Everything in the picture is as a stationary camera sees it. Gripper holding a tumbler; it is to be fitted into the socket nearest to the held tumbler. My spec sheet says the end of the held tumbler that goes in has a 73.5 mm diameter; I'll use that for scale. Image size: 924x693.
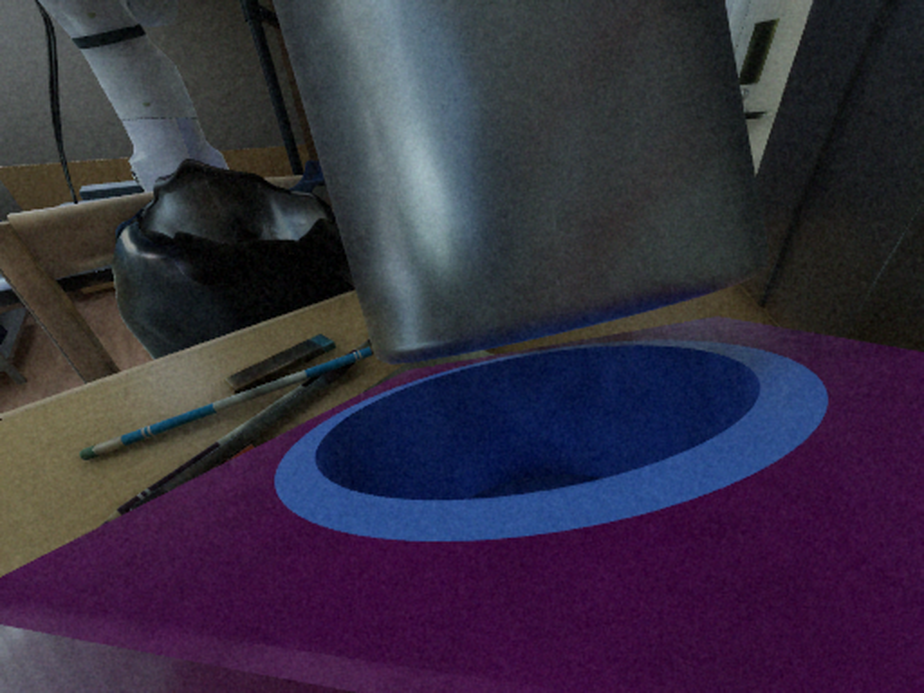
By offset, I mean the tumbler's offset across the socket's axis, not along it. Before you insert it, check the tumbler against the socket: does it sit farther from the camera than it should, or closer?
Farther

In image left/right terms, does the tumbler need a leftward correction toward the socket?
Yes

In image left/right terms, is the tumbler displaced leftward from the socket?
No

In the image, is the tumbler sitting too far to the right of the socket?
Yes

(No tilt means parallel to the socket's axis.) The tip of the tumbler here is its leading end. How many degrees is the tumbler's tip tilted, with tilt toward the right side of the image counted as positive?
2.0°
